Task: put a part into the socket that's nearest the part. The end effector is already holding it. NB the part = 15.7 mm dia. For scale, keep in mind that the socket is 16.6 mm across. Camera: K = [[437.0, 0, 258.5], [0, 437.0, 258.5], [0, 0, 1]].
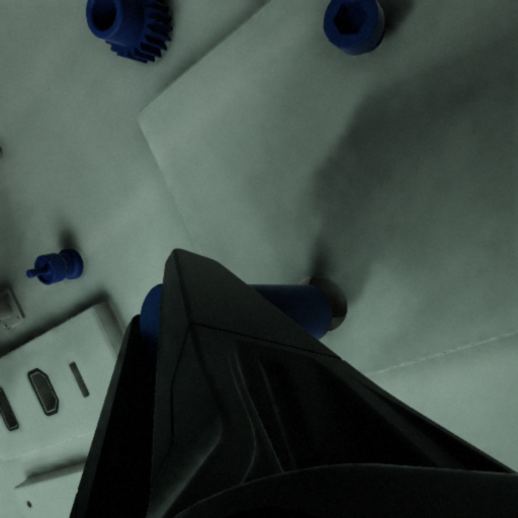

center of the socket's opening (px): (318, 304)
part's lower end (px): (309, 313)
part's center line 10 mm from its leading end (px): (286, 314)
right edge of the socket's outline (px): (347, 308)
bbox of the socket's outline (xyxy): [292, 276, 347, 331]
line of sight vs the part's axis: 37°
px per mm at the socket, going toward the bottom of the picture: 3.2
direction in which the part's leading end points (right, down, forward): [0.68, 0.05, 0.73]
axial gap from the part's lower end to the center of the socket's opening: 8 mm
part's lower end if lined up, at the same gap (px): (309, 312)
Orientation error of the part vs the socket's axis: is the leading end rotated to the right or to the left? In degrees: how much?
17° right
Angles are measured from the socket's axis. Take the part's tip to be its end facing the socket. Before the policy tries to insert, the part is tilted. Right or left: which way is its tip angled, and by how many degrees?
Right, 17 degrees
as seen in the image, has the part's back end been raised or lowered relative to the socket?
it's been raised.
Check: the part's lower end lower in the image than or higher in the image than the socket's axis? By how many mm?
0 mm
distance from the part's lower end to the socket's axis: 0 mm
